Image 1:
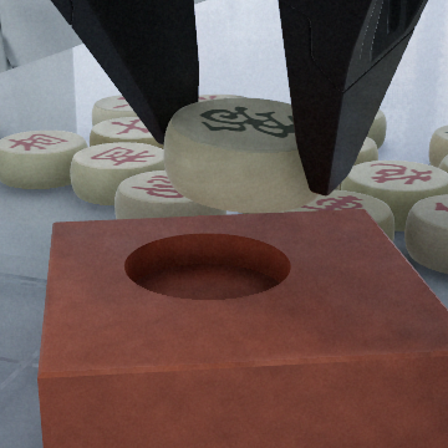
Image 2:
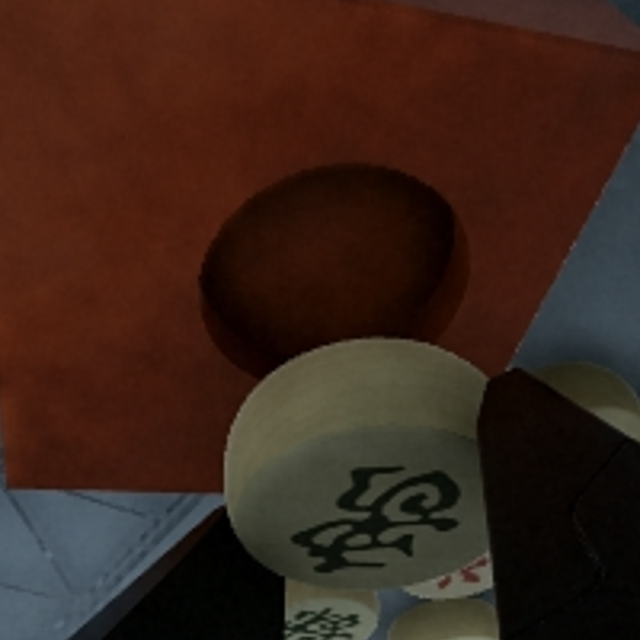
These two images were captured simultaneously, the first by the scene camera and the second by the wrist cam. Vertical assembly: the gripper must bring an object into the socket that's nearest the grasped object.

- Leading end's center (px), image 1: (245, 179)
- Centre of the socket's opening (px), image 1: (207, 263)
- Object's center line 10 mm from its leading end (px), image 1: (249, 137)
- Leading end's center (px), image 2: (367, 436)
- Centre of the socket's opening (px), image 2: (335, 292)
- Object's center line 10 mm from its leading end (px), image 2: (374, 497)
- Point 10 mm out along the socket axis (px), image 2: (348, 340)
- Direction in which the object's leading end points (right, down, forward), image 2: [-0.03, -0.75, 0.66]
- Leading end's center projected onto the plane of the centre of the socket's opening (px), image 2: (343, 344)
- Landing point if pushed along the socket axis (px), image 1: (244, 256)

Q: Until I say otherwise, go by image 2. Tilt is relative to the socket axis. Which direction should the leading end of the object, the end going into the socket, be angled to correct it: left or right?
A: left

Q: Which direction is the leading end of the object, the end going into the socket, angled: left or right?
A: right

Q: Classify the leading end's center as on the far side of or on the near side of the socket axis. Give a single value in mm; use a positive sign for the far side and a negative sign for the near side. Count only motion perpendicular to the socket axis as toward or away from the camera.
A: +9.5

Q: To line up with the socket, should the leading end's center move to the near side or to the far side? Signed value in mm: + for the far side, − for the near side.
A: -9.5
